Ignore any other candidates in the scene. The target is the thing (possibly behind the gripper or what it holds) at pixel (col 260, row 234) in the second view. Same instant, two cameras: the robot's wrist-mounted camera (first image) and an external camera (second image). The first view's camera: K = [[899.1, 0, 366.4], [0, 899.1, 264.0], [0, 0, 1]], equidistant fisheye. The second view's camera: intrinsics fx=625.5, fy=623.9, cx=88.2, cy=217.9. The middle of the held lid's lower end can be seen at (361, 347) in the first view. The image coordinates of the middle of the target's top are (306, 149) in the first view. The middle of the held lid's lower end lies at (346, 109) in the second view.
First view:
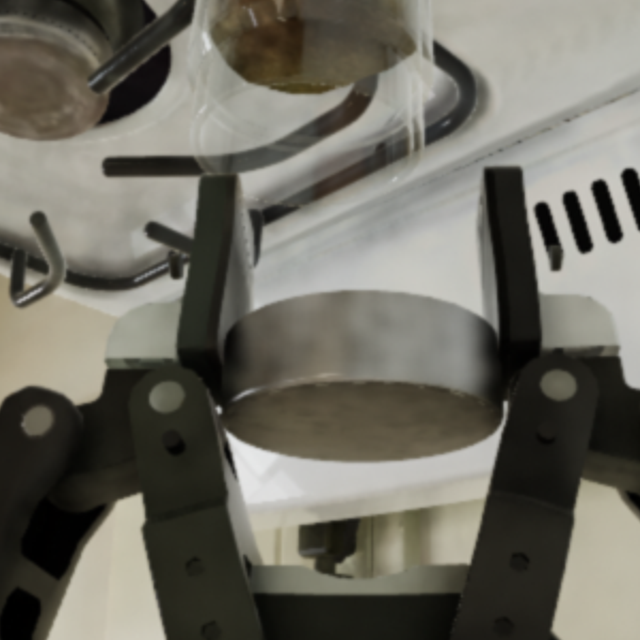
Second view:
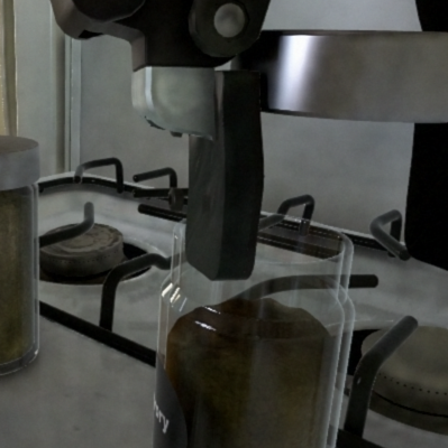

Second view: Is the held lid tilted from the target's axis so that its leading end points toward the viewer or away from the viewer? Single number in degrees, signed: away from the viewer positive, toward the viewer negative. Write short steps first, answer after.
If it were straight, the held lid would be seen about 84° from end-on
It's seen about 85° from end-on
Its rear end leans 85 - 84 = 1° away from the viewer, so its leading end points toward the viewer
Answer: -1
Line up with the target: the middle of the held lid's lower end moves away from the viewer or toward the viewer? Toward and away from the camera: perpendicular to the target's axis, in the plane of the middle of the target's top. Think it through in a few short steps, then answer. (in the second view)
The second view: leading end at (346, 109), target at (260, 234)
The first view: leading end at (361, 347), target at (306, 149)
Let g be the gap along the axis, d the offset away from the second view's camera, and s the offset to the right in the second view
s ≈ 13.9 mm
In the second view it looks 25.5 mm out along the axis: 0.96 g + 0.29 d - 0.01 s = 25.5
In the first view it looks 31.5 mm out along the axis: 0.83 g - 0.52 d + 0.18 s = 31.5
Solving: g = 29.4 mm, d = -8.9 mm
Answer: Away
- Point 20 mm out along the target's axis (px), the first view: (301, 257)
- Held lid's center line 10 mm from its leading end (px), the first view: (361, 405)
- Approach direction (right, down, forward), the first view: [0.00, -0.90, 0.44]
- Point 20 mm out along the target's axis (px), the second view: (269, 145)
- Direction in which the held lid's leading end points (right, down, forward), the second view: [-0.02, 0.96, 0.27]
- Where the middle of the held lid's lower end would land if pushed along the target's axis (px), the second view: (327, 254)
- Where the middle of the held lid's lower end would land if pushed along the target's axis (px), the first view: (363, 191)
